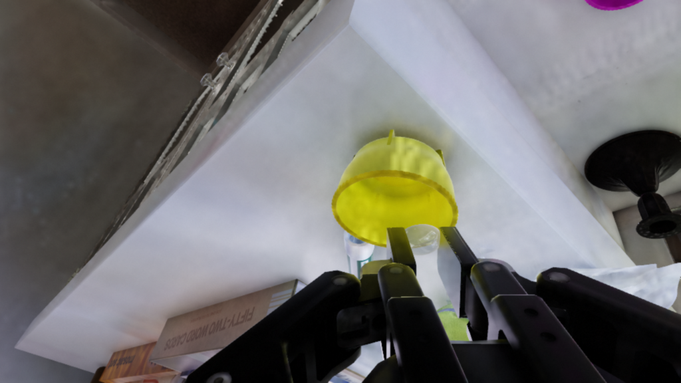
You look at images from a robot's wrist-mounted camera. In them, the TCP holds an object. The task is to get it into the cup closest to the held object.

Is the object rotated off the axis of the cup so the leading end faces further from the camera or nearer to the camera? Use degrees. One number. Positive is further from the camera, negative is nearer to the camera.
1

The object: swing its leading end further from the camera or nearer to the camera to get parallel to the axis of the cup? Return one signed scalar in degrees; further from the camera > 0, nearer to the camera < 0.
-1

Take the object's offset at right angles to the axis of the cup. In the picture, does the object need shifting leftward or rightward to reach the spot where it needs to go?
It needs shifting leftward.

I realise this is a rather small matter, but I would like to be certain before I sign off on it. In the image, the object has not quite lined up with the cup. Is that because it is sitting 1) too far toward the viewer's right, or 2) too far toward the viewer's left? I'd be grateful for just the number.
1

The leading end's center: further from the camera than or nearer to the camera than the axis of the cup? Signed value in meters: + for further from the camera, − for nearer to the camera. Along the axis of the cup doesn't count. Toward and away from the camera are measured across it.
-0.003

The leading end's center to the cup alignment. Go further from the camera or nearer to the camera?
further

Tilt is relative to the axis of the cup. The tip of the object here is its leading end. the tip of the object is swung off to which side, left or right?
left
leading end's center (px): (419, 234)
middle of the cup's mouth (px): (392, 215)
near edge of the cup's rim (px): (394, 177)
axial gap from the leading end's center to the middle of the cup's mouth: 0.011 m
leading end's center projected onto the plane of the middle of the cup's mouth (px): (420, 214)
